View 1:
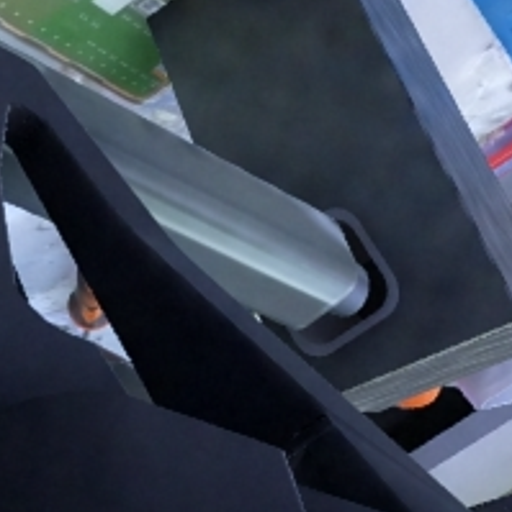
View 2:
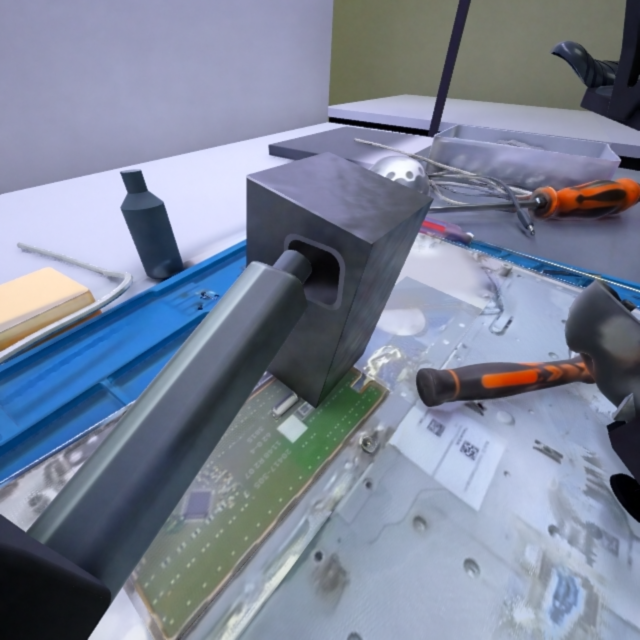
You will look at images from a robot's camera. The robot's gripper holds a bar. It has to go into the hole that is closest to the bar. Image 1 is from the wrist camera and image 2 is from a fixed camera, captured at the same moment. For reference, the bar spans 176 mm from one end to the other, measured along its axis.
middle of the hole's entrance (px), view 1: (326, 281)
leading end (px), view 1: (346, 289)
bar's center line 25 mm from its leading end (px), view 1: (252, 243)
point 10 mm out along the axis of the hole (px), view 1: (303, 276)
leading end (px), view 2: (298, 262)
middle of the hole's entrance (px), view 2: (312, 273)
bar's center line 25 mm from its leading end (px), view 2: (248, 329)
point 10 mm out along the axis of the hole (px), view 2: (290, 288)
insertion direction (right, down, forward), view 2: [0.59, -0.51, 0.63]
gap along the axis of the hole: 2.8 mm
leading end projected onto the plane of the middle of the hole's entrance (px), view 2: (304, 258)
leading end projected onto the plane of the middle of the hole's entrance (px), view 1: (352, 290)
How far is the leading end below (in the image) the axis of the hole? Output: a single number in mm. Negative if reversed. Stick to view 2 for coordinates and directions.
-5.0
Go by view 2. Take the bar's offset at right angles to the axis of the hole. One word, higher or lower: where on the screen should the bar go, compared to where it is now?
lower
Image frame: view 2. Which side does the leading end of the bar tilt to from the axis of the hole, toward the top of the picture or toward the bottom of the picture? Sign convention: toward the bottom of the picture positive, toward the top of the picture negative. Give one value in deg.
-17.9
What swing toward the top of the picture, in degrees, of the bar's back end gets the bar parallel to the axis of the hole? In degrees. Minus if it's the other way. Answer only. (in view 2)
17.9
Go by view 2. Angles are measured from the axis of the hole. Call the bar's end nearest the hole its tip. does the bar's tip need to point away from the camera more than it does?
yes
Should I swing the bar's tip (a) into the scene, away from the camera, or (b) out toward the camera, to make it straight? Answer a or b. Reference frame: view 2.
a
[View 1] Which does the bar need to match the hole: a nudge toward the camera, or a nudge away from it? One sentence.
It needs a nudge away from the camera.
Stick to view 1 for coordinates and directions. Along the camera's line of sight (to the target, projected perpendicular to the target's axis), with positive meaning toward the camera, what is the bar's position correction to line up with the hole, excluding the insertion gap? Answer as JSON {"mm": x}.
{"mm": -5.0}
